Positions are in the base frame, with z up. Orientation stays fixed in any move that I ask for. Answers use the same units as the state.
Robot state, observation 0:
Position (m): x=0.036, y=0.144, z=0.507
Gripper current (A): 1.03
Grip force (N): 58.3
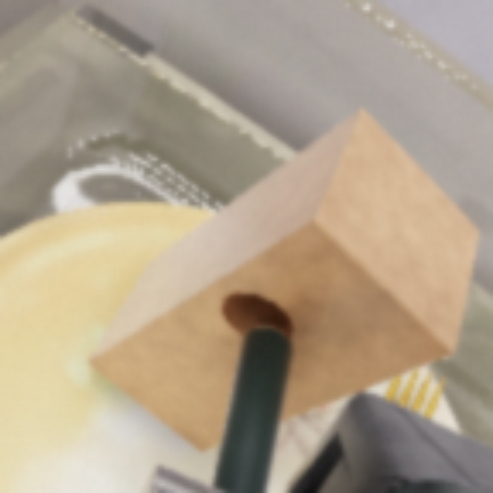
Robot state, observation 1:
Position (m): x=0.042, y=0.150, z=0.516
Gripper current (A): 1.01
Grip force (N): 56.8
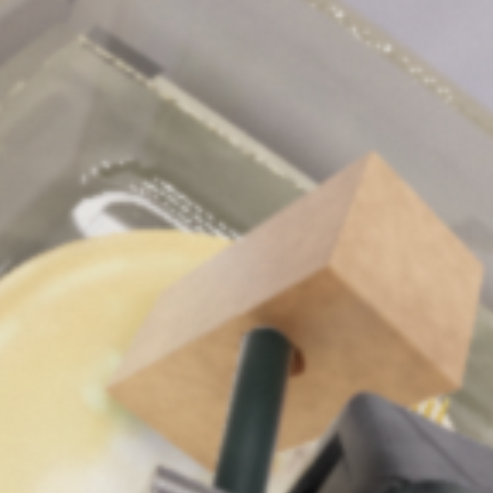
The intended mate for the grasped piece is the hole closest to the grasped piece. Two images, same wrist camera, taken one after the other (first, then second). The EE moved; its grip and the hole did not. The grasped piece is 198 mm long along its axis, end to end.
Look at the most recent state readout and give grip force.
56.8 N
